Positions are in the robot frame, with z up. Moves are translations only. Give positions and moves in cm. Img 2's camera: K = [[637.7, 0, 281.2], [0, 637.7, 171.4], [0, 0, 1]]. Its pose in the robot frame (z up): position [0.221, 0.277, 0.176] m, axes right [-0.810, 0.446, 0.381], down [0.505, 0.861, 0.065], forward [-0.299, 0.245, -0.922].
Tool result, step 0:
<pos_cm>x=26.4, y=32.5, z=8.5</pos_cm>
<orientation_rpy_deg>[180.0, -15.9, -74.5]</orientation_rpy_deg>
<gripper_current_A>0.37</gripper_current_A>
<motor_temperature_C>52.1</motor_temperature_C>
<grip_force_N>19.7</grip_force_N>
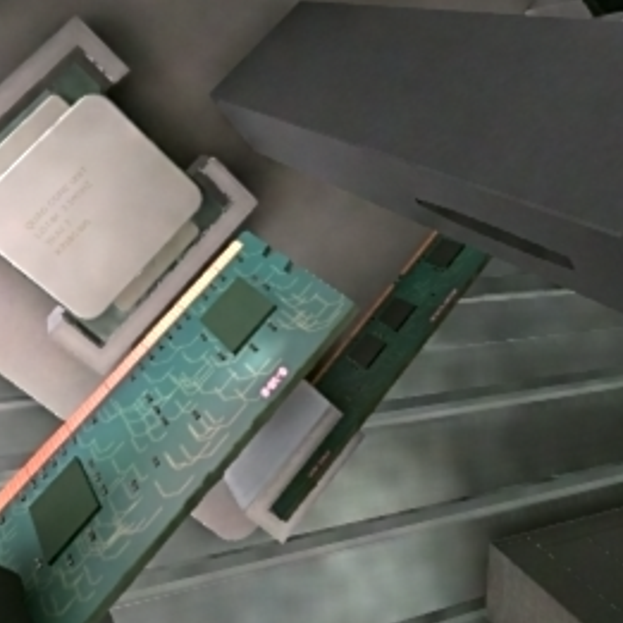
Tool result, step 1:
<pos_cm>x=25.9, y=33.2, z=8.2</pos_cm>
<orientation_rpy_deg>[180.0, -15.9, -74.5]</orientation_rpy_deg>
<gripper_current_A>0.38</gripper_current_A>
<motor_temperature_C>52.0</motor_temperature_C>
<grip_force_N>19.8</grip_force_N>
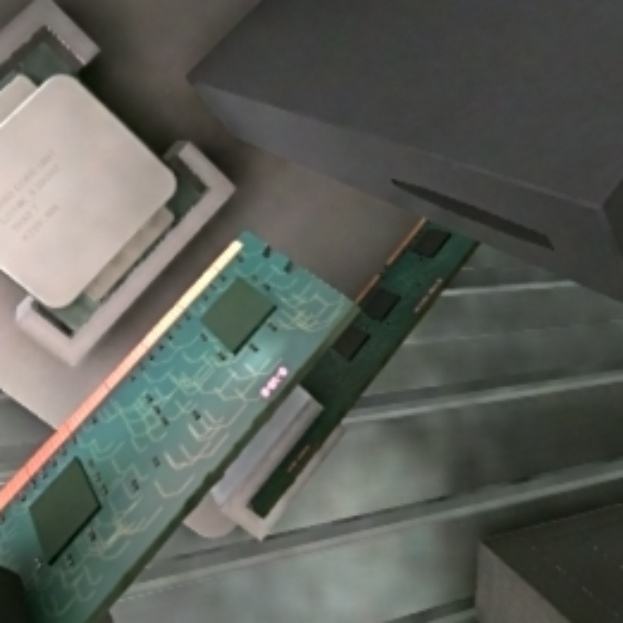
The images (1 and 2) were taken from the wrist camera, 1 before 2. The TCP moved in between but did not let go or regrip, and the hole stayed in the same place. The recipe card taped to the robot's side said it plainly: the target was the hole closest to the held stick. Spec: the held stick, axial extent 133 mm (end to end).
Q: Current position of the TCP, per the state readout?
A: x=25.9, y=33.2, z=8.2

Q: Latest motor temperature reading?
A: 52.0 C
